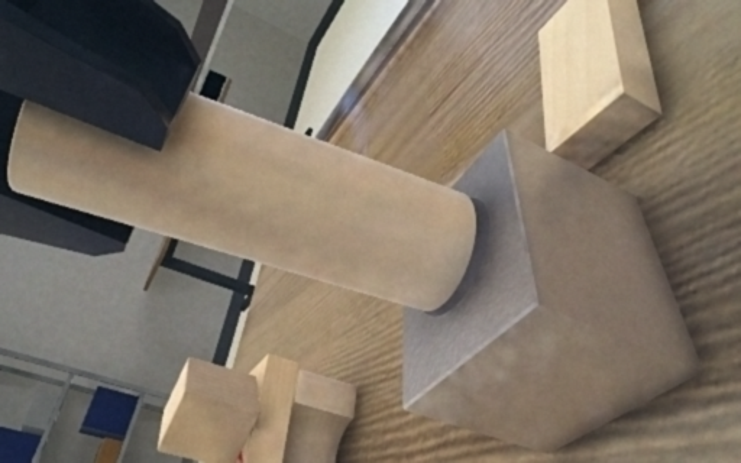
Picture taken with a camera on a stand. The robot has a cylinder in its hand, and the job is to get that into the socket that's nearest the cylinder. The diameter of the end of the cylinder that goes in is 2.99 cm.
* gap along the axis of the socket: 3.1 mm
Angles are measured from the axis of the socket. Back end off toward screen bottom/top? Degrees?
Toward screen bottom, 4°
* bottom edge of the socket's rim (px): (426, 314)
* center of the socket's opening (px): (450, 256)
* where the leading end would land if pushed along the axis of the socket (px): (451, 255)
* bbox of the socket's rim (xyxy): [417, 197, 489, 316]
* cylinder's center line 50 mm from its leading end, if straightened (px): (246, 170)
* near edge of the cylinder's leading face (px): (469, 262)
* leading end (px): (441, 251)
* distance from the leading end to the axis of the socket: 0.4 mm
